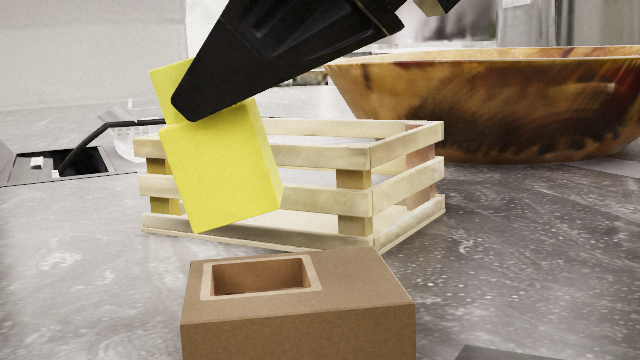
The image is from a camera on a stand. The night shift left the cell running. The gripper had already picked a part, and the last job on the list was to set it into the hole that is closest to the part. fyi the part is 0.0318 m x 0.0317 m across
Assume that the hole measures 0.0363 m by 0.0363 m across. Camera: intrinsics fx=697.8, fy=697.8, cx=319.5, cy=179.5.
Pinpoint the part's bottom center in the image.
(241, 210)
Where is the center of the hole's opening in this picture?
(259, 275)
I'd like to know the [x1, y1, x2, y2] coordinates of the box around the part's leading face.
[193, 188, 284, 234]
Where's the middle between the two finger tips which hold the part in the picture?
(191, 109)
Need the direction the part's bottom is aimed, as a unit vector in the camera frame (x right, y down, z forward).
[0.29, 0.93, 0.21]
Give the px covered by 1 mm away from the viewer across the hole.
0.9
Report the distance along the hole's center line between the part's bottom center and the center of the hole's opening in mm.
26.4 mm
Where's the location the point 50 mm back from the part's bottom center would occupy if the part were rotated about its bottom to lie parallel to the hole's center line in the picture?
(231, 73)
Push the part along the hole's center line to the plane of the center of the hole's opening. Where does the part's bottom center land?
(245, 278)
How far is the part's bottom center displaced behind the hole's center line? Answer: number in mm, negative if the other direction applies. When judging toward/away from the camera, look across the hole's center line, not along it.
-1.9
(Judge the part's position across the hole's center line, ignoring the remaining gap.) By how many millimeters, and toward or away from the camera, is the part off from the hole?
1.9 mm toward the camera.
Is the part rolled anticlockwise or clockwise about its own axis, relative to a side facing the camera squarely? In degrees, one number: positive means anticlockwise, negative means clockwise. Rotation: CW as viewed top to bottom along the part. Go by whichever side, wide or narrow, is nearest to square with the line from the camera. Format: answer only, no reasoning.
-10.4
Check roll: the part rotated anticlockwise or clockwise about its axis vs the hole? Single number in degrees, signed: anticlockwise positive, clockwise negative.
-7.2
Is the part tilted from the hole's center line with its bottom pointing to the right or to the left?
Right
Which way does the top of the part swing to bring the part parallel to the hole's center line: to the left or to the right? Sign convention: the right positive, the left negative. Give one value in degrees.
+14.4
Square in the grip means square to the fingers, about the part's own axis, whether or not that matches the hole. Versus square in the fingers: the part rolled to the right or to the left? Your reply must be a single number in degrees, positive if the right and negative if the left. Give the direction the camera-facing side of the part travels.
-0.6
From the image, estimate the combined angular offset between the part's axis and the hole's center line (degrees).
14.5 degrees
